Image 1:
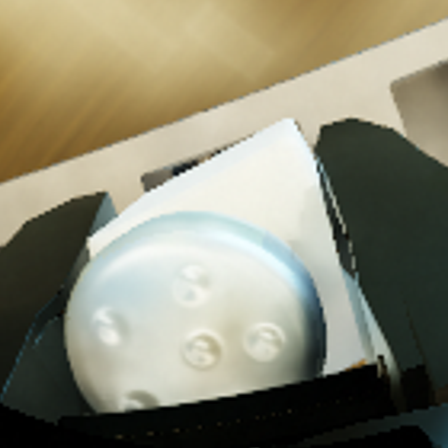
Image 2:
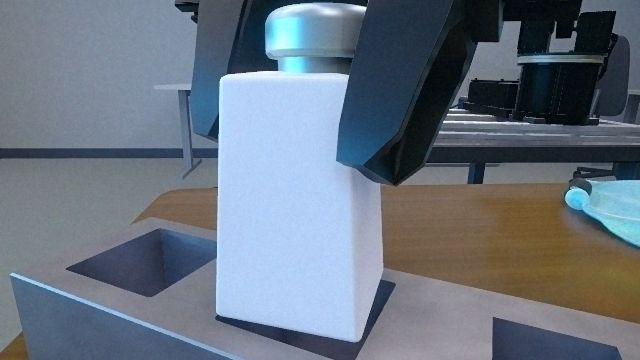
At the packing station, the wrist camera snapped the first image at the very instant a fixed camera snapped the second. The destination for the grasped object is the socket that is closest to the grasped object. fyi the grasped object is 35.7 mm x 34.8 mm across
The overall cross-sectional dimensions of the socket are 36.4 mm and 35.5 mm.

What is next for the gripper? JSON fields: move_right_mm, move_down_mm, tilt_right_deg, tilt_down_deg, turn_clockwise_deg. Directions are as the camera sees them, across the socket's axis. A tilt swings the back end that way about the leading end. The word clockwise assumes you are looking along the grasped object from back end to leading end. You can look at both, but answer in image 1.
{"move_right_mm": -2.1, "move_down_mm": -0.6, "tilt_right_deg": -1, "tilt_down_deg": -1, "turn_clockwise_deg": 8}
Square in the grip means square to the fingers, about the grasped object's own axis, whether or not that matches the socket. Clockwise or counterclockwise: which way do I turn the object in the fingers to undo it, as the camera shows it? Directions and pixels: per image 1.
clockwise
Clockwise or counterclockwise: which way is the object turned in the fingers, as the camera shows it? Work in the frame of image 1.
counterclockwise
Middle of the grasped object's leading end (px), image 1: [254, 231]
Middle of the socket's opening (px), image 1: [244, 227]
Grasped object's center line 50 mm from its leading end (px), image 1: [242, 298]
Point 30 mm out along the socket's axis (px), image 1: [232, 254]
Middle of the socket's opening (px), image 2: [312, 299]
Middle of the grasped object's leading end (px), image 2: [308, 291]
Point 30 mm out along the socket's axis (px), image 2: [313, 190]
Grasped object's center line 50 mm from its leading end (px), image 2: [310, 99]
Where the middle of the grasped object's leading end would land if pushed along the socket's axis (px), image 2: [308, 295]
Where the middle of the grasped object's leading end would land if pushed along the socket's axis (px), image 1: [255, 230]
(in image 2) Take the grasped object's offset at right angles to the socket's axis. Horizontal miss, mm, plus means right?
-1 mm
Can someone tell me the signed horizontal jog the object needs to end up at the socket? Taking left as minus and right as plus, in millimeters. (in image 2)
+1 mm
